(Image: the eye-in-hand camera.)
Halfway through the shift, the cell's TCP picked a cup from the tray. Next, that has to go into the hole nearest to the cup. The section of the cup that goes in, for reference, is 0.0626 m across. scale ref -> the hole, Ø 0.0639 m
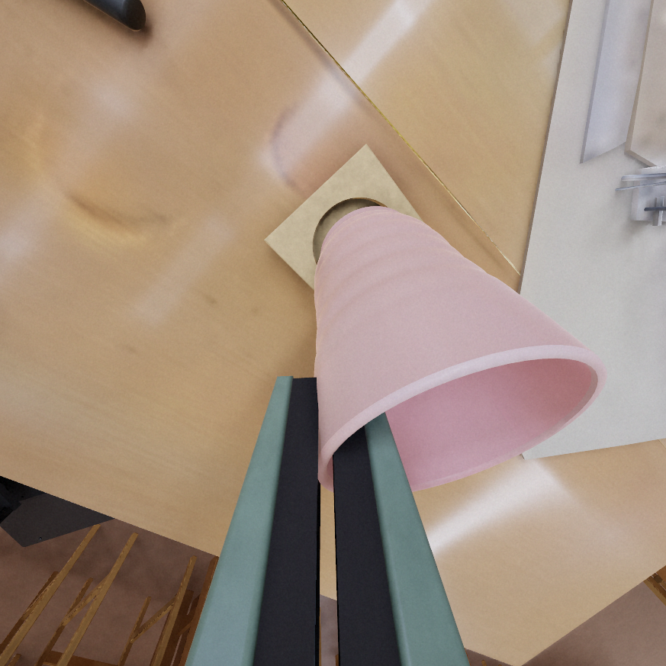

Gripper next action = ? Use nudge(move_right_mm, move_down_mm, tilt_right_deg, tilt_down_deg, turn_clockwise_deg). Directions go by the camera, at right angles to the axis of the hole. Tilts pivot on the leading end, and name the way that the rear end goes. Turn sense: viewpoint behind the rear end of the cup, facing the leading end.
nudge(-2.3, -1.9, -4, -19, 0)
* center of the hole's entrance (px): (359, 246)
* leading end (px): (368, 253)
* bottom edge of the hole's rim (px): (358, 290)
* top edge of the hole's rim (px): (360, 197)
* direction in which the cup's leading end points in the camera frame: [-0.18, -0.57, 0.80]

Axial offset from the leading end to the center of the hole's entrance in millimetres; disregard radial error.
Hard to tell when looking along the axis: roughly 9 to 26 mm. A look from the side would settle it.
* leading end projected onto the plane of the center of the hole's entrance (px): (362, 249)
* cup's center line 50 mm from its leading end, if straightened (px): (394, 273)
